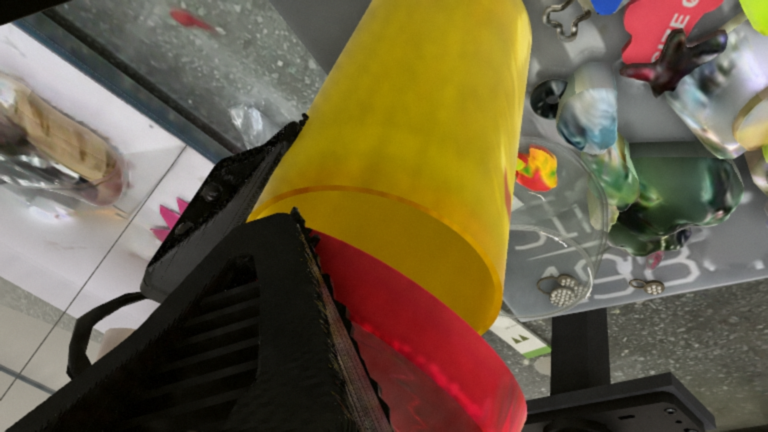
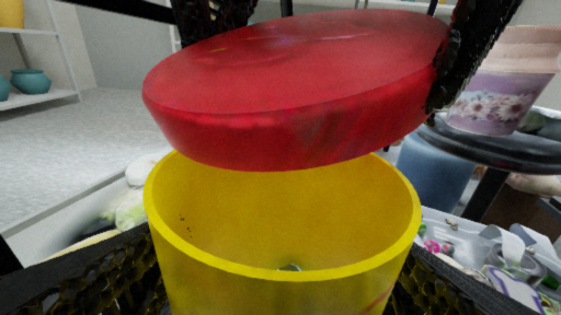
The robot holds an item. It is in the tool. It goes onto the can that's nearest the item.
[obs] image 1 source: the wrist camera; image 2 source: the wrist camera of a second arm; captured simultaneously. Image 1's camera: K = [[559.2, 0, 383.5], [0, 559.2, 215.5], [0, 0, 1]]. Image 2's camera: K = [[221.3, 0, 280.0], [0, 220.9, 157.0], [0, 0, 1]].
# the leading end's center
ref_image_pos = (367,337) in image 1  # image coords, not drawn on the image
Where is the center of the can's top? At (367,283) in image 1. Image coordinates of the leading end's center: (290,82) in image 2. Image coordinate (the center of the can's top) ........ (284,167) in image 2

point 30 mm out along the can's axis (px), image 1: (341,369)
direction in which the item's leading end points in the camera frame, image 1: [0.51, -0.71, 0.49]
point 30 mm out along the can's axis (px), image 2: (292,73)
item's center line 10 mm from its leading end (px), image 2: (286,51)
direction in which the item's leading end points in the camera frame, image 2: [0.16, 0.75, 0.65]
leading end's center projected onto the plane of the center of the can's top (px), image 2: (284,150)
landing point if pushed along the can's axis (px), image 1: (388,261)
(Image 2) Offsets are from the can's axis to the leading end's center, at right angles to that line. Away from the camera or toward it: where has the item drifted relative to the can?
Away from it
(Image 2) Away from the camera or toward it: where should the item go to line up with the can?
Toward it
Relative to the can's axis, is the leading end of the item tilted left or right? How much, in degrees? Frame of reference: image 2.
12.2° right
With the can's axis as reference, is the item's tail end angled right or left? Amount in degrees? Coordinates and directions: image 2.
12.2° left
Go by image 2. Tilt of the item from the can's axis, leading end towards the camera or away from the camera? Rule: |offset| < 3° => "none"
away
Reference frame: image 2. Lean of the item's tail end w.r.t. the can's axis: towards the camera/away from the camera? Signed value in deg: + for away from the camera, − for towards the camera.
-15.8
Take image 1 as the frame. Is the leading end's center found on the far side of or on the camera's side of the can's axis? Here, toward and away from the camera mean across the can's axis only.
camera's side
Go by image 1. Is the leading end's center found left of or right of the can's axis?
right
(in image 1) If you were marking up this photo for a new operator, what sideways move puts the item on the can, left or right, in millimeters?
Left, 4.4 mm
